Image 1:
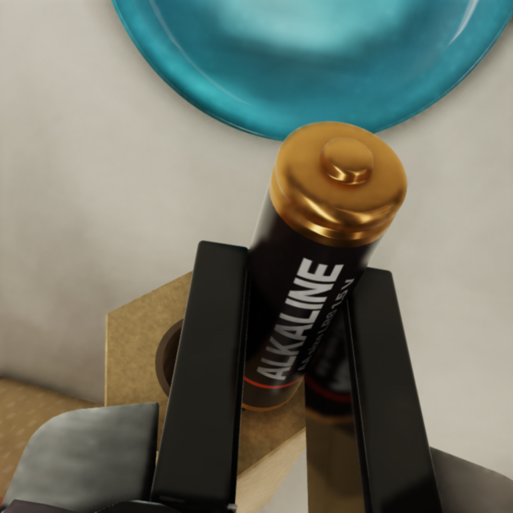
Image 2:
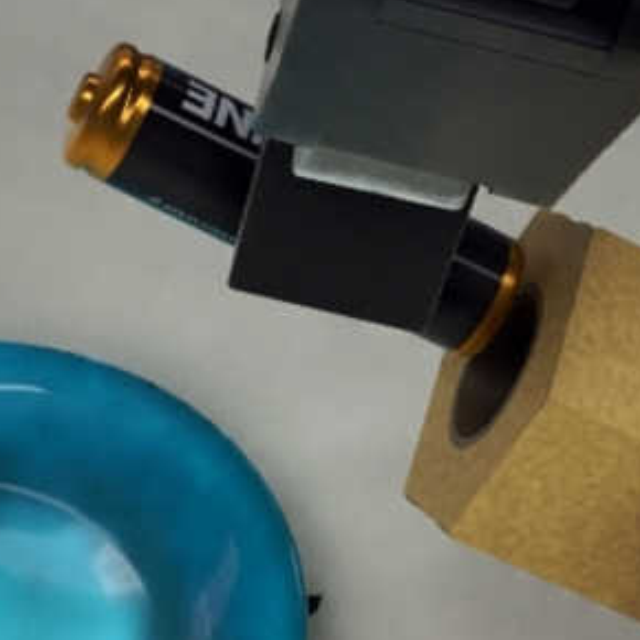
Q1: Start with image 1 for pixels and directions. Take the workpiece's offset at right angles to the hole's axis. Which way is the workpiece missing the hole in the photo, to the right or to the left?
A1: It's missing it to the right.

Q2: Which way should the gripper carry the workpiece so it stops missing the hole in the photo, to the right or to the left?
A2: It should carry it to the left.

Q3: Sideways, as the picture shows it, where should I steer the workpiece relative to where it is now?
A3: Further left
